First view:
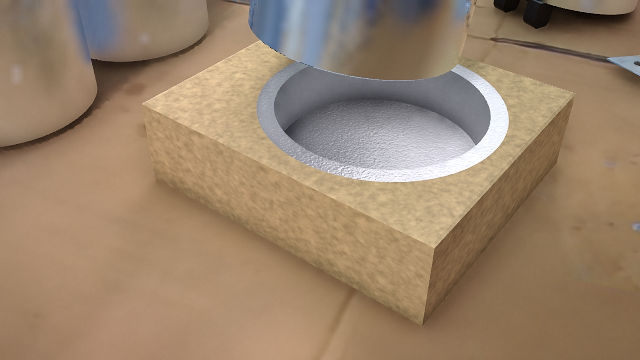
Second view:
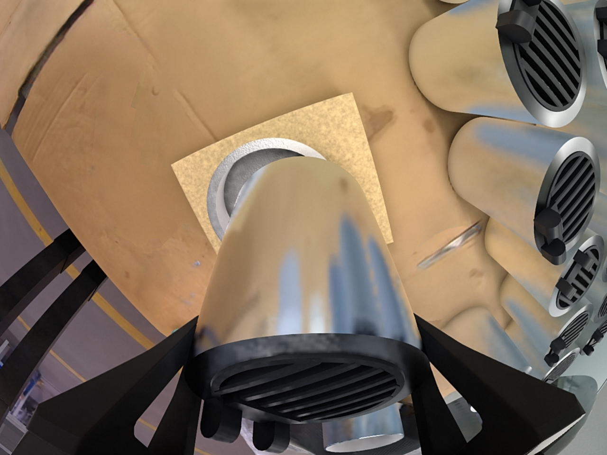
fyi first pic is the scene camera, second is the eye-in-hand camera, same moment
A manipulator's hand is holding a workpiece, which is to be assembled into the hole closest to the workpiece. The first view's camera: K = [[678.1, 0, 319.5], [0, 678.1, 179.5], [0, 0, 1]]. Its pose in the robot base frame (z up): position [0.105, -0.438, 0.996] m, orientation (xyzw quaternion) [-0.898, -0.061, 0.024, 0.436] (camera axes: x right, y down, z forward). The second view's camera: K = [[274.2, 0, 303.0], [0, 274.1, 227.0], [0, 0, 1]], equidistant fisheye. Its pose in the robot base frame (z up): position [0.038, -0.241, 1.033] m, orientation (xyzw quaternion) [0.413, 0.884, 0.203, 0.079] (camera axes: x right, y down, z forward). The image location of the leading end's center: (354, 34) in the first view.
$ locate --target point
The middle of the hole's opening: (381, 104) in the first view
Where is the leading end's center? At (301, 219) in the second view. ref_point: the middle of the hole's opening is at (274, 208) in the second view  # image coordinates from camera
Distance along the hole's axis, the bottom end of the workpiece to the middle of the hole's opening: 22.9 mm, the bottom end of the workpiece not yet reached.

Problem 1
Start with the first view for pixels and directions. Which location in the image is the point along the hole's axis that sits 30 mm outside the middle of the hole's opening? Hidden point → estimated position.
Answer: (386, 34)
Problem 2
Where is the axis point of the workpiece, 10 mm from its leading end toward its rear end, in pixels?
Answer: (359, 9)
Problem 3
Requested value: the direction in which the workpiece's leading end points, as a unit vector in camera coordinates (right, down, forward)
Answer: [-0.16, 0.83, 0.54]
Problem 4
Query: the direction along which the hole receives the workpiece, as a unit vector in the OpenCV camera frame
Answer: [-0.01, 0.79, 0.62]
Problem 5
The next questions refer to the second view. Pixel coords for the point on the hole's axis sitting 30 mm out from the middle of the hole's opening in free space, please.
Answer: (271, 226)
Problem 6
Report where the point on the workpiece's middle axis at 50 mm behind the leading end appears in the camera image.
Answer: (303, 277)
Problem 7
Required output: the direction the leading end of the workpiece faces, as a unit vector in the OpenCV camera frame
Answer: [-0.03, -0.58, 0.82]
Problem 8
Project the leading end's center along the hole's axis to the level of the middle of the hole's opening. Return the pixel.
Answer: (300, 206)
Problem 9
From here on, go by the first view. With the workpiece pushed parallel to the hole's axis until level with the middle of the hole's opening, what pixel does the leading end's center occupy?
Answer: (352, 85)
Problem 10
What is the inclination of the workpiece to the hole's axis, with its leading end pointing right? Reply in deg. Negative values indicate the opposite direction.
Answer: -8
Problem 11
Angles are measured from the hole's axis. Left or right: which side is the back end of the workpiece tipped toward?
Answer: Right
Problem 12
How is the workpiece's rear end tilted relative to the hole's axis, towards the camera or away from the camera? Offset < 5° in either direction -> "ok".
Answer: away
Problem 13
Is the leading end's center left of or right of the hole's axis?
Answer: left
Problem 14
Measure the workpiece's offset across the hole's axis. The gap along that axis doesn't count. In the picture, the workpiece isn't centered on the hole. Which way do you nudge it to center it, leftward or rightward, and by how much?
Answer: Rightward, 12.1 mm
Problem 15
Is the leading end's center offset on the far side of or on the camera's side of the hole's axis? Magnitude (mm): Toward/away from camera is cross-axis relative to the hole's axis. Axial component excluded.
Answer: far side, 13.8 mm
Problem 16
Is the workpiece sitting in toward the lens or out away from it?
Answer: out
